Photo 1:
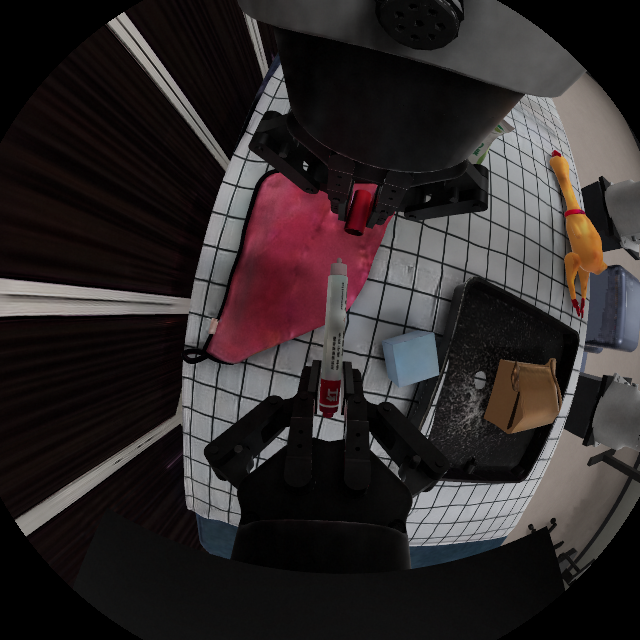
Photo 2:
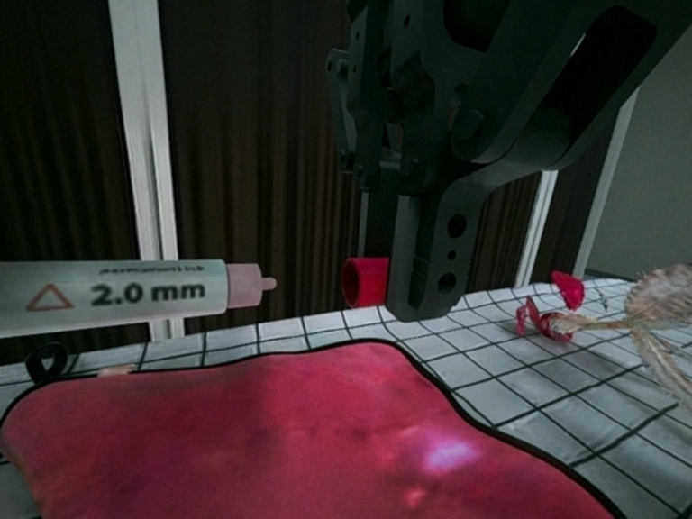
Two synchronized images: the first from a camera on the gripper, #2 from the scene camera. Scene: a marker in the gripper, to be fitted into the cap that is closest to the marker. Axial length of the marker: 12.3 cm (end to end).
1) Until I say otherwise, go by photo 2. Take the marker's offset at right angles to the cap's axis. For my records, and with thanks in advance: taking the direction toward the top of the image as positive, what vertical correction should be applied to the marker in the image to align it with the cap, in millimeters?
-1.9 mm
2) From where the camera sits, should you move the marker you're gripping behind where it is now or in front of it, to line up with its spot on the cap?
In front
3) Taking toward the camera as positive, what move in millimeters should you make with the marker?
5.4 mm
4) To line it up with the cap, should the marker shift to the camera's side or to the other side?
the camera's side
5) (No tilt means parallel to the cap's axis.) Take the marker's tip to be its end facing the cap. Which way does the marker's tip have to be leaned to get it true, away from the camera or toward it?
Toward
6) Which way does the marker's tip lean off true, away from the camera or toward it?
Away
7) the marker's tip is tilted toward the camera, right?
no
